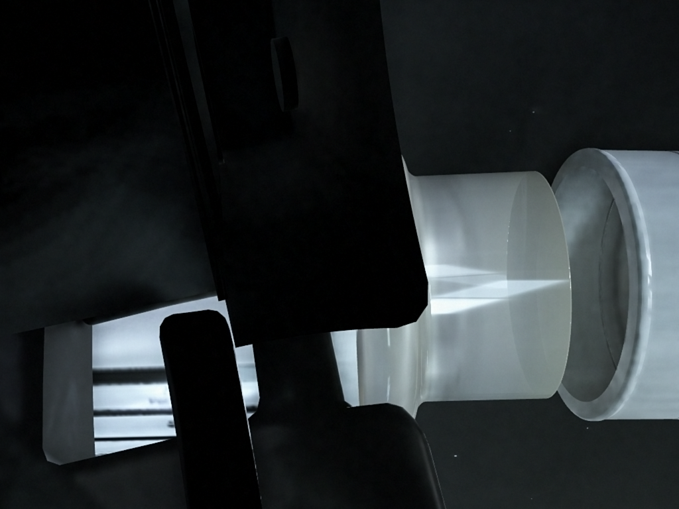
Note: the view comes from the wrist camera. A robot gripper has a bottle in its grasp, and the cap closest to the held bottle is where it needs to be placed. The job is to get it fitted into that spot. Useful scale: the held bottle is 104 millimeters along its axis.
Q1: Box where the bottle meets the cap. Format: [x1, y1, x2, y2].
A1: [269, 70, 679, 480]
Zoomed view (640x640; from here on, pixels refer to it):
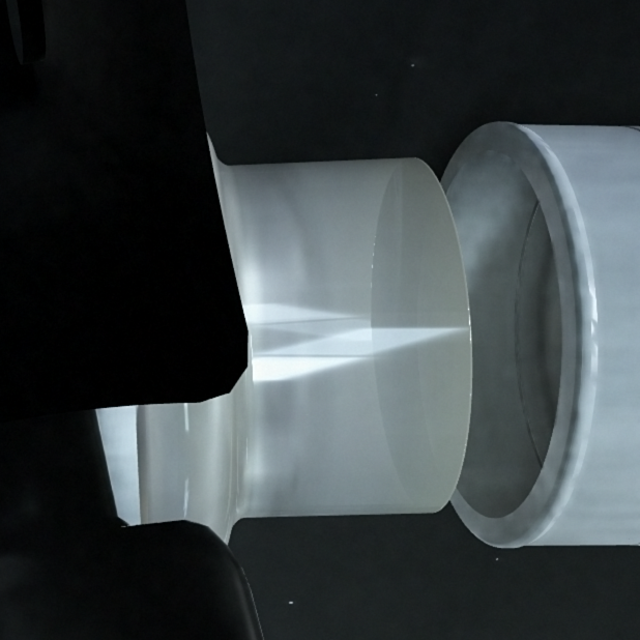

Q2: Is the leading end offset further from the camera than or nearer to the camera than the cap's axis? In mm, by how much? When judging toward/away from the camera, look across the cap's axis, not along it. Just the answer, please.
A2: further, 2.9 mm

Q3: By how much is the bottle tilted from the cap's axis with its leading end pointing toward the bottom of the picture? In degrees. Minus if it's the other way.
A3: -2

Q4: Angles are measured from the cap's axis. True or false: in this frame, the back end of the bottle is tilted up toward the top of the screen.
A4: False

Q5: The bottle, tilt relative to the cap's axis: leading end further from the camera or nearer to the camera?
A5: nearer

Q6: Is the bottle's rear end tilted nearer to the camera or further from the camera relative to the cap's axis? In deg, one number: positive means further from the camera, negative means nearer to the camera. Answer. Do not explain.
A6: 2

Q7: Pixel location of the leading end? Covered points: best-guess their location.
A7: [413, 333]

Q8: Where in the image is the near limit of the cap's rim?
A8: [564, 332]

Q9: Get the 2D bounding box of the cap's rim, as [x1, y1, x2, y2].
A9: [423, 150, 563, 516]

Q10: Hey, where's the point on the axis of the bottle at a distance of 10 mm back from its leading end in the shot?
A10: [312, 337]

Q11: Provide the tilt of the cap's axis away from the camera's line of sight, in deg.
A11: 70 degrees

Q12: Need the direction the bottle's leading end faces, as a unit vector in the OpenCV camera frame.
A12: [1.00, -0.04, -0.05]

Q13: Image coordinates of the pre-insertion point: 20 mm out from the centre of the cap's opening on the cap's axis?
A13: [272, 331]

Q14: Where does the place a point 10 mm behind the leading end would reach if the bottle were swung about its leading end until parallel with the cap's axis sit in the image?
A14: [313, 333]

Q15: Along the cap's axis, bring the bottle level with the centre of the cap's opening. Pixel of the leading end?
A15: [469, 333]

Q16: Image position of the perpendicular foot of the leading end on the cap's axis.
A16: [422, 332]
